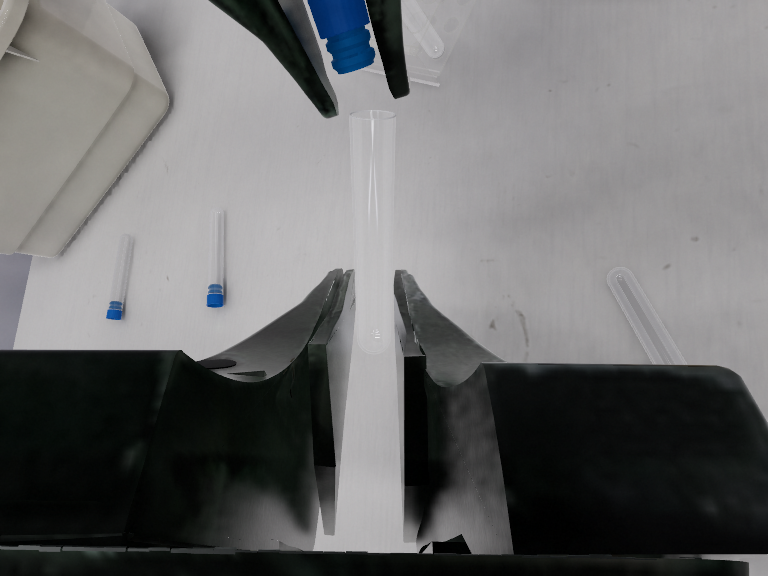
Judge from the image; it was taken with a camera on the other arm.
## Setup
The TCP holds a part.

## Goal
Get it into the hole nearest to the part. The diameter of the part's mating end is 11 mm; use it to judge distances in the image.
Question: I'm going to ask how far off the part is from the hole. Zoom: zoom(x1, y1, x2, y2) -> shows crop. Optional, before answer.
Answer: zoom(290, 0, 480, 190)
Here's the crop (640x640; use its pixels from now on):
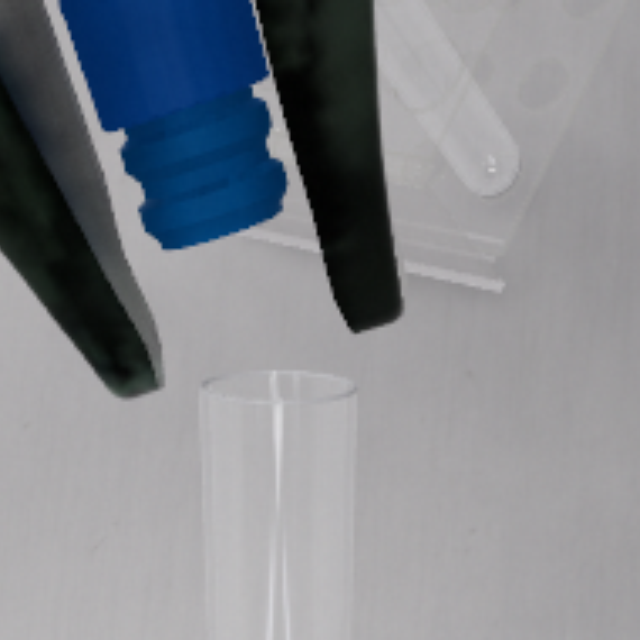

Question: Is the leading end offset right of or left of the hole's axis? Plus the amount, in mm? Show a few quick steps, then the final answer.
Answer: Leading end at [222, 229], hole at [277, 384]
Gap along the axis ≈ 10.5 mm
Pushed straight in, it lands at [226, 380]
Its miss has a component of 51.7 px left
Scale that way ≈ 13.1 px/mm
Offset = 51.7 / 13.1 = 3.9 mm
Answer: Left, 3.9 mm

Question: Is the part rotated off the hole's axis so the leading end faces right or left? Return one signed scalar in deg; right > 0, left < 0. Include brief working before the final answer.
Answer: Leading end at [222, 229]
10 mm back along its center line: [178, 78]
If it were straight, that would be at [219, 72]
The difference has a component of 40.6 px left
At about 14.32 px/mm, that's 40.6 / 14.32 = 2.8 mm
Its back end leans asin(2.8 / 10) = 16° that way, so its leading end points right
Answer: 16

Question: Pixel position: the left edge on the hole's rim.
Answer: [202, 385]

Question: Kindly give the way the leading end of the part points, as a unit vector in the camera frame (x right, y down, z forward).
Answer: [0.28, 0.81, 0.52]

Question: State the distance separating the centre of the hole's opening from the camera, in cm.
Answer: 12.6 cm

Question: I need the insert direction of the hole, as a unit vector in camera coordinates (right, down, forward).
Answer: [-0.01, 0.86, 0.51]
